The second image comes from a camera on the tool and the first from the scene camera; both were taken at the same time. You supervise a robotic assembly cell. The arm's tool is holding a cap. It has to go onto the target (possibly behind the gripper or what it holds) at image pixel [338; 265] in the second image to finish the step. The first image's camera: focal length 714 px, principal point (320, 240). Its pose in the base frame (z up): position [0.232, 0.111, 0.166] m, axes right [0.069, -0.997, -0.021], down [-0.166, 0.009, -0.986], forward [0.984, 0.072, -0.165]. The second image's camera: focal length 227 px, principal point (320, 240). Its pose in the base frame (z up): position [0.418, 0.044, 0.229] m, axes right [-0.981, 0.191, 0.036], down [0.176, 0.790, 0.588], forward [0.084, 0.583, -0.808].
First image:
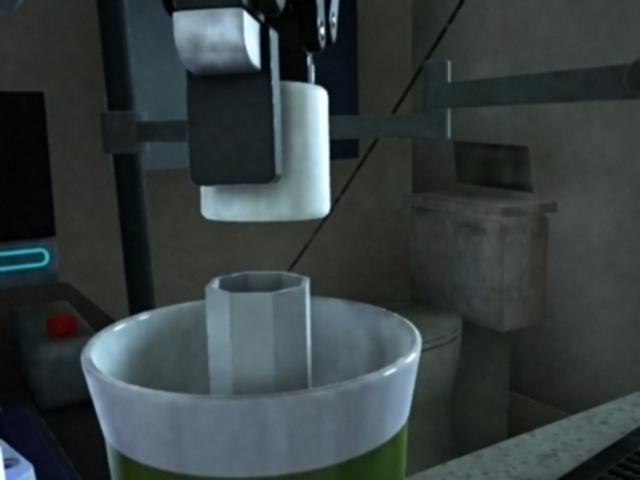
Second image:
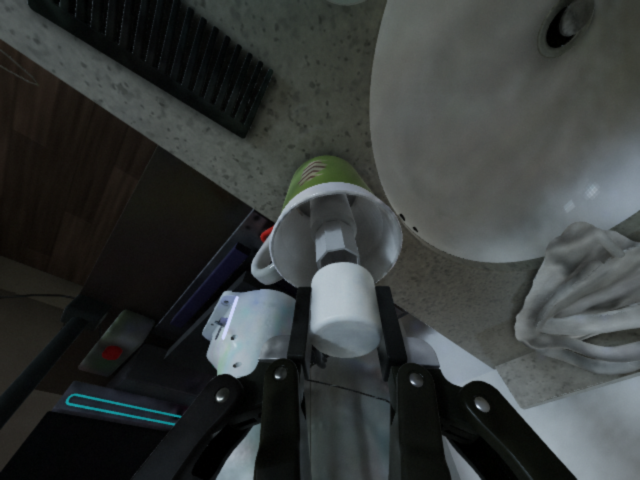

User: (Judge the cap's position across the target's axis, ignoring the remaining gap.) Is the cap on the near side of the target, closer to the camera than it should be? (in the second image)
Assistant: Yes

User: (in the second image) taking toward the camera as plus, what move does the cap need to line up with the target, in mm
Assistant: -3 mm

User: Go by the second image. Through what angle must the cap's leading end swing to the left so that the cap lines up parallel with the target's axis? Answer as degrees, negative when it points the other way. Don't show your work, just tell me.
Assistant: 4

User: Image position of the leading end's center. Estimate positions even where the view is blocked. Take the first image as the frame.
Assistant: (265, 217)

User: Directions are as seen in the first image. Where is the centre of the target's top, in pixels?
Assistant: (257, 282)

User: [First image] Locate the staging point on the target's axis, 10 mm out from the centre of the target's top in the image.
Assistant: (256, 245)

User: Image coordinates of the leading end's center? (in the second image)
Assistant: (342, 283)

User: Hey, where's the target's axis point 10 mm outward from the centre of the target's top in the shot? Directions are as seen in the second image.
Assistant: (340, 276)

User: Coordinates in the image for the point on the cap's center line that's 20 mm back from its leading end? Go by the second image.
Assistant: (343, 313)

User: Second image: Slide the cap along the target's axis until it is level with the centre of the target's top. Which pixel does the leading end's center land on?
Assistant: (338, 261)

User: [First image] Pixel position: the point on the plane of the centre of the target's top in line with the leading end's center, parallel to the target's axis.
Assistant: (268, 282)
